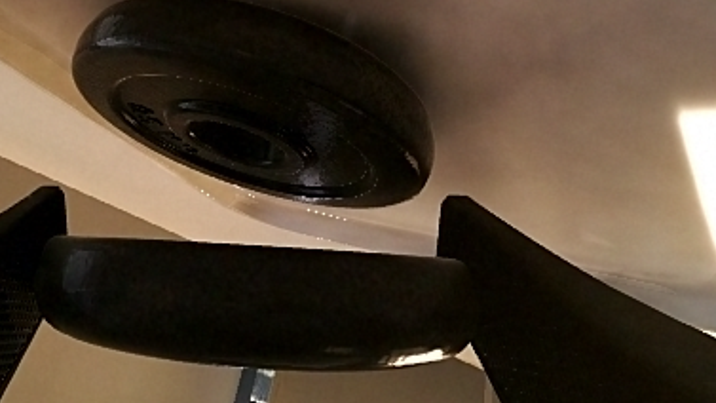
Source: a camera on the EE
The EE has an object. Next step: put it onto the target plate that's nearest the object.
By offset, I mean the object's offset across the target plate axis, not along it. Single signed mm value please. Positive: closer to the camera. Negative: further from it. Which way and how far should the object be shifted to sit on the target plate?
2.8
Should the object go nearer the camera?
Yes
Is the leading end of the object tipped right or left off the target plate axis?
left
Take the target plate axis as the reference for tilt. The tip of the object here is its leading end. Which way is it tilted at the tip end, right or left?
left
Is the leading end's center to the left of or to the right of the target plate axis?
right
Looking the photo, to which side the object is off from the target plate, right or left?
Right
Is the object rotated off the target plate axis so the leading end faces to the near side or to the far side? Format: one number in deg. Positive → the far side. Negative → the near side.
-5
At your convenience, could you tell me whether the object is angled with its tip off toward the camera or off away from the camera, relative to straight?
Toward
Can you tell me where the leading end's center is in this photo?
x=251, y=247
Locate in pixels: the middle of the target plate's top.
x=232, y=147
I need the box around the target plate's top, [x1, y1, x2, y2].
[71, 52, 414, 211]
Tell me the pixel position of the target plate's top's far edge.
x=226, y=184
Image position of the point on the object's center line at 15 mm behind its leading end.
x=249, y=321
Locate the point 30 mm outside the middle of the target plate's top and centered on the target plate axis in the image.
x=190, y=271
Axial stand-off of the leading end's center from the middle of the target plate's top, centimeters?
2.05 cm
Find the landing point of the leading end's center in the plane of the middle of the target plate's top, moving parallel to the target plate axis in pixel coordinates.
x=275, y=165
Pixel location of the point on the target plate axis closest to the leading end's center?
x=205, y=228
